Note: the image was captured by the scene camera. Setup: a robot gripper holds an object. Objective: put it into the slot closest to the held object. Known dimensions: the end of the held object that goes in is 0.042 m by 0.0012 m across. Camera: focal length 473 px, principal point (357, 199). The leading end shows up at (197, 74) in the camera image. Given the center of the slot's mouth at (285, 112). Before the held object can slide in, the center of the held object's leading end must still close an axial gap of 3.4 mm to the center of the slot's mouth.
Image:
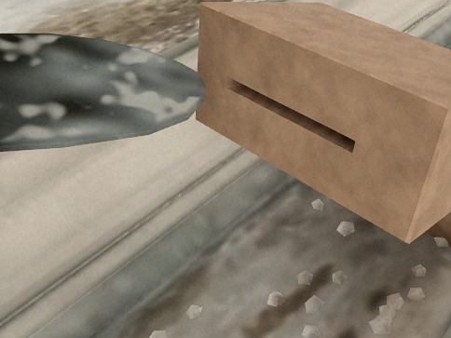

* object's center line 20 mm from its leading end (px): (128, 78)
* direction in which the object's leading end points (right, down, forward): [0.57, -0.26, 0.78]
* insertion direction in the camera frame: [0.58, -0.31, 0.75]
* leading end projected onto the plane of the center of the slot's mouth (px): (208, 72)
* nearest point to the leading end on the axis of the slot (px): (275, 114)
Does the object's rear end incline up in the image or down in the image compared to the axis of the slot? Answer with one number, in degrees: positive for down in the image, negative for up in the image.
-3
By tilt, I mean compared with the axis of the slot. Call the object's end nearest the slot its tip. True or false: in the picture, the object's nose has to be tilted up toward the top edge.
True
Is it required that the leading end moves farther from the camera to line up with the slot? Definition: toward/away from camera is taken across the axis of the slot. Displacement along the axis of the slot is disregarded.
no
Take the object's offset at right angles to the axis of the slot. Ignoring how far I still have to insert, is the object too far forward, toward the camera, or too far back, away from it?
It's too far back.
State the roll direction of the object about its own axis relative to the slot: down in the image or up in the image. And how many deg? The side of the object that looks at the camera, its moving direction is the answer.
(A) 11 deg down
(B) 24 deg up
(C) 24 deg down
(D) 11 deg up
A
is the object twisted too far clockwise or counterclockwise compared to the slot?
clockwise
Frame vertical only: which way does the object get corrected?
Toward the bottom
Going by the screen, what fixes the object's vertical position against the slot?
Bring it lower
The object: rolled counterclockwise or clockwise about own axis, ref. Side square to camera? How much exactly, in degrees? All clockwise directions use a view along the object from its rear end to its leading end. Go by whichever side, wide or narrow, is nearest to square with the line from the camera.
33 deg clockwise
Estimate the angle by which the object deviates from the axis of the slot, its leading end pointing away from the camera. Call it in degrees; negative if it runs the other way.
1
